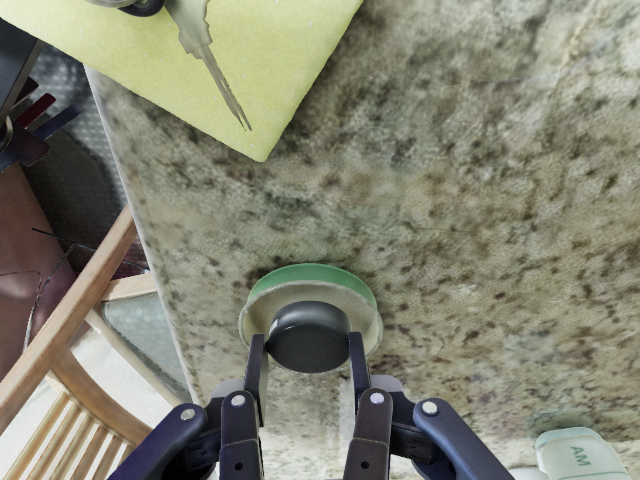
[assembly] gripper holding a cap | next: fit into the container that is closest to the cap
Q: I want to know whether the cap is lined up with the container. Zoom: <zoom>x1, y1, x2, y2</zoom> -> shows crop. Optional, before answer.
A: <zoom>220, 220, 480, 480</zoom>
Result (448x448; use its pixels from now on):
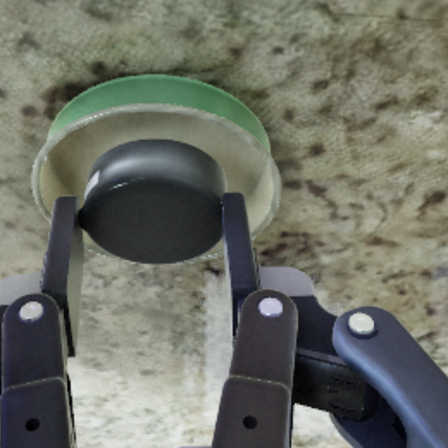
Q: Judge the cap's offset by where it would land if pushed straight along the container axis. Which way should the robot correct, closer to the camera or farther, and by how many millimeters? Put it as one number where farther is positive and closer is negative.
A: +8.1 mm
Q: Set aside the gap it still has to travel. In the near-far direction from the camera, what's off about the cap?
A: It's too near the camera.
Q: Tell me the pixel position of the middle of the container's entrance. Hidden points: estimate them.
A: (156, 195)
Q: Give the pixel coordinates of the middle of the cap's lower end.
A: (156, 184)
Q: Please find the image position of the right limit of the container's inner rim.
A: (273, 202)
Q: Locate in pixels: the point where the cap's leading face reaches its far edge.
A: (154, 226)
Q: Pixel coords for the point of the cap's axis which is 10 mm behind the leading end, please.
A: (155, 213)
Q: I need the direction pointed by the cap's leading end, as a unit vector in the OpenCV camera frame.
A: [0.01, -0.63, 0.78]
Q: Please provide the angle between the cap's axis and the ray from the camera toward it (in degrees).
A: 51.6
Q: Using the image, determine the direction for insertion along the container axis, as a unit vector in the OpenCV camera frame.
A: [0.03, -0.63, 0.78]
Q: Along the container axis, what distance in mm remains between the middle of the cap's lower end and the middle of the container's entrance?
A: 2.3 mm
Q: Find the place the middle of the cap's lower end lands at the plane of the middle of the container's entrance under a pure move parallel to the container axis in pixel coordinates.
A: (157, 178)
